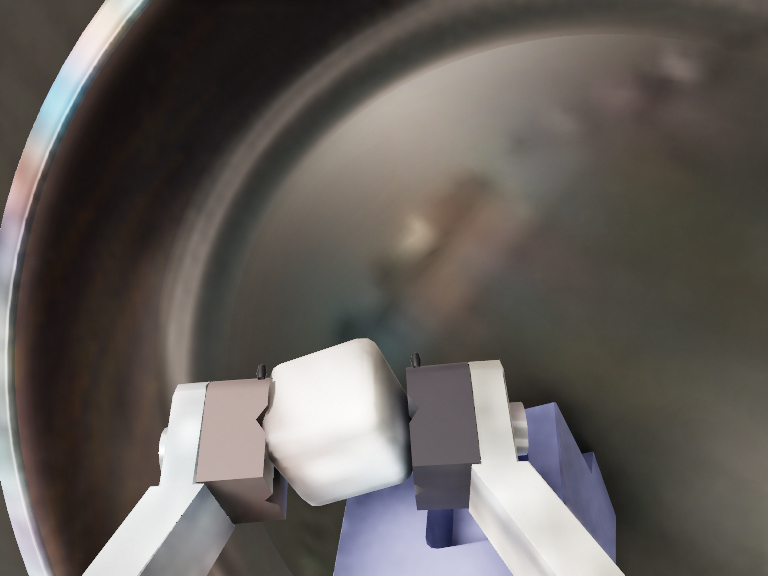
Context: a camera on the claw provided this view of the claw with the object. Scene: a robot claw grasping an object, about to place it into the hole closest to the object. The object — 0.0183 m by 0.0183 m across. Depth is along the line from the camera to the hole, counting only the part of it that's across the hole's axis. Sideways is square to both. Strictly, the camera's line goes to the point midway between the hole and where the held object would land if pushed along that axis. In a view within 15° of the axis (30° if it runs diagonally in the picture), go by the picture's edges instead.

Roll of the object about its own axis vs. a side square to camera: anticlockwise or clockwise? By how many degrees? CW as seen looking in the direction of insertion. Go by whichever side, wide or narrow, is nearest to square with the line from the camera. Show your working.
Across its leading end, its midline runs from [315, 469] to [415, 440]
Square to the camera, that would run from [319, 489] to [408, 422]
So it's rolled about 27° clockwise
Final answer: clockwise, 27°
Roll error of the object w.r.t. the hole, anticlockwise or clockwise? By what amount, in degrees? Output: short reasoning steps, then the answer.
Across its leading end, its midline runs from [315, 469] to [415, 440]
Matched to the hole, that would run from [315, 464] to [415, 446]
So it's rolled about 7° anticlockwise
Final answer: anticlockwise, 7°
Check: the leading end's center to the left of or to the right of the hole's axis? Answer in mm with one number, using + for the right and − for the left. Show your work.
Leading end at [364, 455], hole at [477, 493]
Gap along the axis ≈ 19.9 mm
Pushed straight in, it lands at [416, 524]
Its miss has a component of 67.8 px to the left
Scale that way ≈ 5.74 px/mm
Offset = 67.8 / 5.74 = 11.8 mm
Final answer: -11.8
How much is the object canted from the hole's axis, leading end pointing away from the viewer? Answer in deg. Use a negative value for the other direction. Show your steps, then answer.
If it were straight, the object would be seen about 49° from end-on
It's seen about 44° from end-on
Its rear end leans 49 - 44 = 5° toward the viewer, so its leading end points away from the viewer
Final answer: 5
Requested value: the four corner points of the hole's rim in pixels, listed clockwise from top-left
[431, 460], [527, 439], [532, 532], [424, 551]
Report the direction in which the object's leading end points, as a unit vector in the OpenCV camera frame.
[0.39, 0.71, 0.58]
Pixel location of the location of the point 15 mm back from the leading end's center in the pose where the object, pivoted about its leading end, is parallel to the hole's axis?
[318, 395]
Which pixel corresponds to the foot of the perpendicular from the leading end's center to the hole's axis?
[430, 421]
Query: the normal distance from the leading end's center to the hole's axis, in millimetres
12.1 mm
